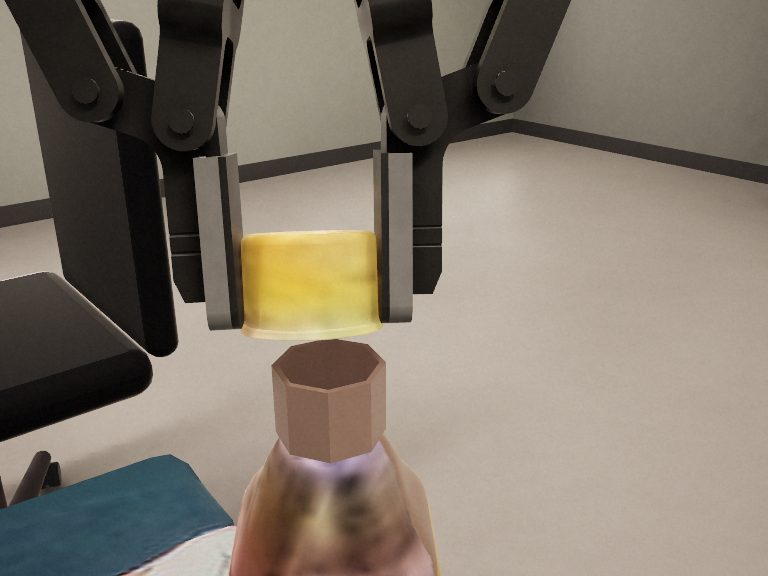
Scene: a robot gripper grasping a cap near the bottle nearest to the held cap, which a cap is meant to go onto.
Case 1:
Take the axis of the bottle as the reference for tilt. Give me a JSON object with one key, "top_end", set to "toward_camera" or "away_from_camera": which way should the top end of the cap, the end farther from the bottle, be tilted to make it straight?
{"top_end": "toward_camera"}
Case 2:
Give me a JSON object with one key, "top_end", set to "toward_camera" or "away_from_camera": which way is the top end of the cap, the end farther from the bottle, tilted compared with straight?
{"top_end": "away_from_camera"}
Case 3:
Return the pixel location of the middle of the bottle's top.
(329,363)
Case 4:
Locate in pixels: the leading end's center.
(312,329)
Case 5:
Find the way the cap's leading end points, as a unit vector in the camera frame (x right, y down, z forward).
[0.03, 0.99, 0.10]
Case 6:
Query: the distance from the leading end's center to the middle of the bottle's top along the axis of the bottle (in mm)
9.2
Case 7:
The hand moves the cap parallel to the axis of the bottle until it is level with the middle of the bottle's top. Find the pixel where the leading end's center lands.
(314,364)
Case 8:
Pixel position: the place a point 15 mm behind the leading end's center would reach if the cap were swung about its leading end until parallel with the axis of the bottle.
(310,268)
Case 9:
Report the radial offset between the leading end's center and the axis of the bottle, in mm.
3.5
